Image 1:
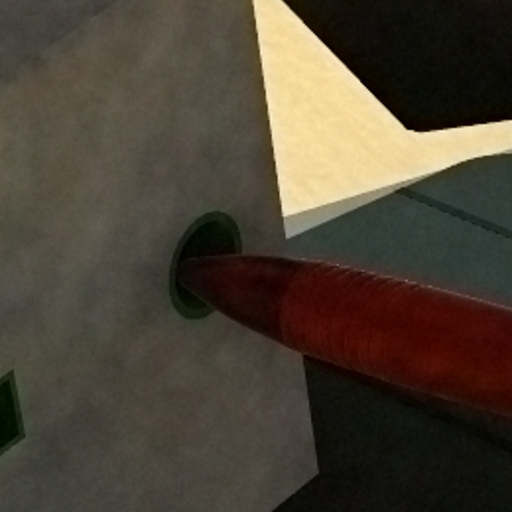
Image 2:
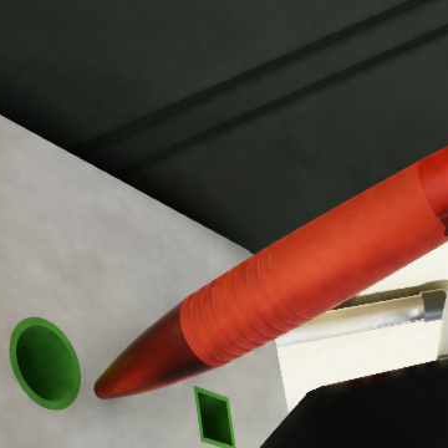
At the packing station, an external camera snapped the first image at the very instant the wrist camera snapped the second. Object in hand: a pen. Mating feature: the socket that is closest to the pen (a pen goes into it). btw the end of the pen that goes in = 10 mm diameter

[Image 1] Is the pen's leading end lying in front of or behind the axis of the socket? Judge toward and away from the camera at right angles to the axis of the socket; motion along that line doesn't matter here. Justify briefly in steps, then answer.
Image 1: leading end at (183,271), socket at (205,265)
Image 2: leading end at (100,390), socket at (46,362)
Let g be the gap along the axis, d the offset away from image 1's camera, and s the offset downward in image 1
s ≈ 1.5 mm
In image 1 it looks -2.2 mm out along the axis: 0.8 g + 0.6 d = -2.2
In image 2 it looks 6.9 mm across the axis (down is positive): -0.97 d - 0.26 s = 6.9
Solving: g = 2.9 mm, d = -7.5 mm
Answer: in front
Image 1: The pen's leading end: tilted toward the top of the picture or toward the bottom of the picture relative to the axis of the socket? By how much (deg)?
3° down
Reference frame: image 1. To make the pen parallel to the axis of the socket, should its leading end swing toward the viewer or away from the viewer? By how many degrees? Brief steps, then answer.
Leading end at (183,271)
30 mm back along its center line: (395,330)
If it were straight, that would be at (385,341)
The difference has a component of 5.9 px away from the viewer
At about 5.03 px/mm, that's 5.9 / 5.03 = 1.2 mm
Its tail end leans asin(1.2 / 30) = 2° that way, so its leading end points toward the viewer
Answer: 2° away
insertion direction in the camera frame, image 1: [-0.75, -0.25, 0.61]
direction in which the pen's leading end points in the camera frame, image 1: [-0.79, -0.21, 0.58]
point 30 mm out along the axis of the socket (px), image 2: (236,259)
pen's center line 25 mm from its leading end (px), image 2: (249,305)
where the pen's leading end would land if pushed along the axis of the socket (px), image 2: (82,400)
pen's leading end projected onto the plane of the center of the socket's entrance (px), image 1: (164,264)
